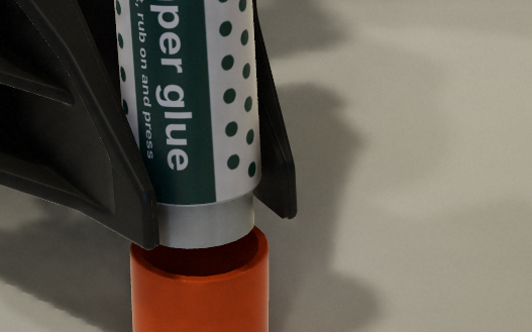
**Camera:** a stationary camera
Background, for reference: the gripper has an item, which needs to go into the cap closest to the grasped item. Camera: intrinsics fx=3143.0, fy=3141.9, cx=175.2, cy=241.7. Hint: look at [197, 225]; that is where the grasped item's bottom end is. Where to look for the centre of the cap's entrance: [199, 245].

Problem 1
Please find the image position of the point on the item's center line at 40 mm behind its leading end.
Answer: [186, 43]
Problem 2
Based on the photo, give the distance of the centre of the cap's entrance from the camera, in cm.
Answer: 64.9 cm
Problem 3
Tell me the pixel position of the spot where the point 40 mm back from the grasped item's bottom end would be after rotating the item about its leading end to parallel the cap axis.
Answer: [194, 53]
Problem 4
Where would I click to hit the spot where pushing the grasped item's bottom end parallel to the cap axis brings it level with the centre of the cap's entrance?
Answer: [198, 244]
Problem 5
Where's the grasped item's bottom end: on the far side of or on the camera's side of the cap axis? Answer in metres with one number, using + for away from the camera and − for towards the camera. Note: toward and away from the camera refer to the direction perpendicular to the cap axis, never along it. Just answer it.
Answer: 0.000
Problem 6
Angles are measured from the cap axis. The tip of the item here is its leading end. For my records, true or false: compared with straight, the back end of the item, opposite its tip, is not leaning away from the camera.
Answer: False
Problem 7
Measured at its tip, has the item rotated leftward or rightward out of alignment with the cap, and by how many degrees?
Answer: Rightward, 2°
